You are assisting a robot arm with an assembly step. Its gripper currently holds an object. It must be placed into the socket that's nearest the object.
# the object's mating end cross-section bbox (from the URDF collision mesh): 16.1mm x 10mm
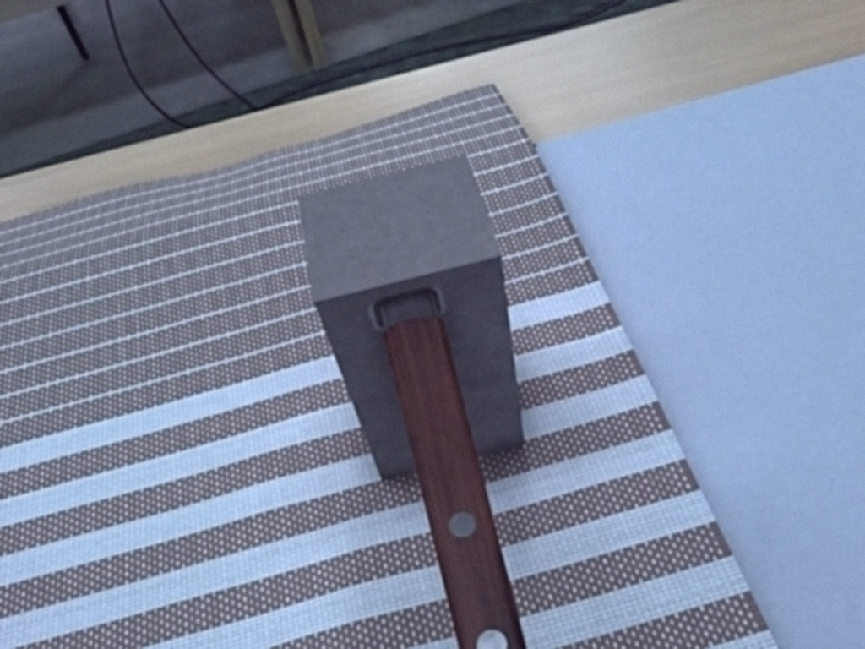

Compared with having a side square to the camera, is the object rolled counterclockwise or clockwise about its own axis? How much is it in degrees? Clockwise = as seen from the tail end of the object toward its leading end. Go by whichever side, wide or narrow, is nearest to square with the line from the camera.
1.0° clockwise

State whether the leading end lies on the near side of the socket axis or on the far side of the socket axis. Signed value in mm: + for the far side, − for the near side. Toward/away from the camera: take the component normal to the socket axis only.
5.1

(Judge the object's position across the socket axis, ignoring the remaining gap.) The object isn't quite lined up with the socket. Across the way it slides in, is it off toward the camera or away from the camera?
away

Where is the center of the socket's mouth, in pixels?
x=407, y=308

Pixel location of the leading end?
x=413, y=328

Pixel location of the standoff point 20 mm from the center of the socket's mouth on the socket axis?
x=421, y=367

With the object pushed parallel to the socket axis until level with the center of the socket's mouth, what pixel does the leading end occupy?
x=411, y=320

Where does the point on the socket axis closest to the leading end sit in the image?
x=408, y=316
